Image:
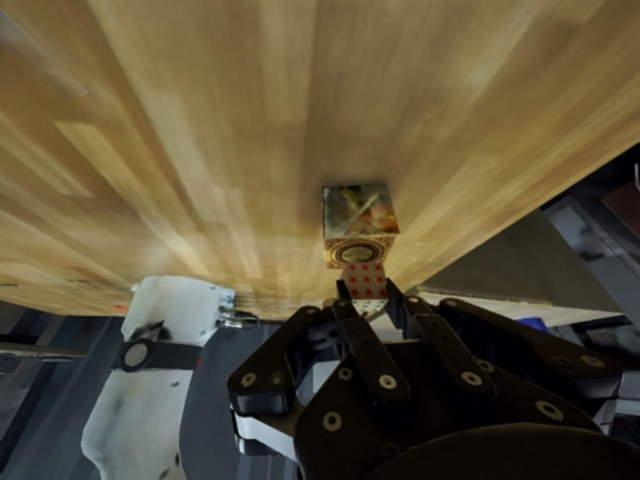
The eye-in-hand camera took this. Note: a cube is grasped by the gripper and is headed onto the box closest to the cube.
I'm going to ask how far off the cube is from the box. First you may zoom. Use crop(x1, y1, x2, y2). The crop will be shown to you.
crop(290, 190, 450, 350)
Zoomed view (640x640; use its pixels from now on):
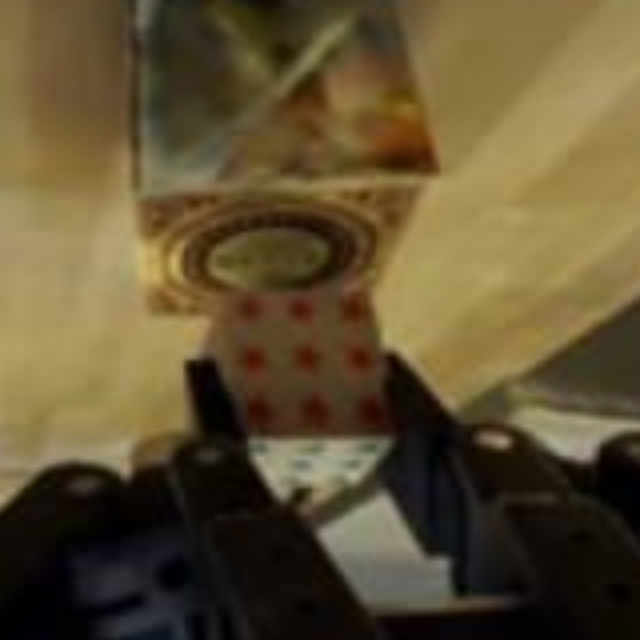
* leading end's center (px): (279, 321)
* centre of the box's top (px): (267, 258)
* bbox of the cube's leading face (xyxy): [198, 285, 372, 351]
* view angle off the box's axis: 62 degrees
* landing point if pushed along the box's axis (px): (271, 258)
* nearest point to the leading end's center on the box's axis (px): (275, 321)
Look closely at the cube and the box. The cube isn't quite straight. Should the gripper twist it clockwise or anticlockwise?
anticlockwise
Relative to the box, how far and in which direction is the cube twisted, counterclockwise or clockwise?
It's twisted 7° clockwise.
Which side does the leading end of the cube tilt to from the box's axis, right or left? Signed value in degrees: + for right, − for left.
-1
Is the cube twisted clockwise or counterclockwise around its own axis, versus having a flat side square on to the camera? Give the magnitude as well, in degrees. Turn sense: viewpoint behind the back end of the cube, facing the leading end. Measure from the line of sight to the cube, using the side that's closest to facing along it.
clockwise, 16 degrees
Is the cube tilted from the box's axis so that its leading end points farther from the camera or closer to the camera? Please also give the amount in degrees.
farther, 2 degrees
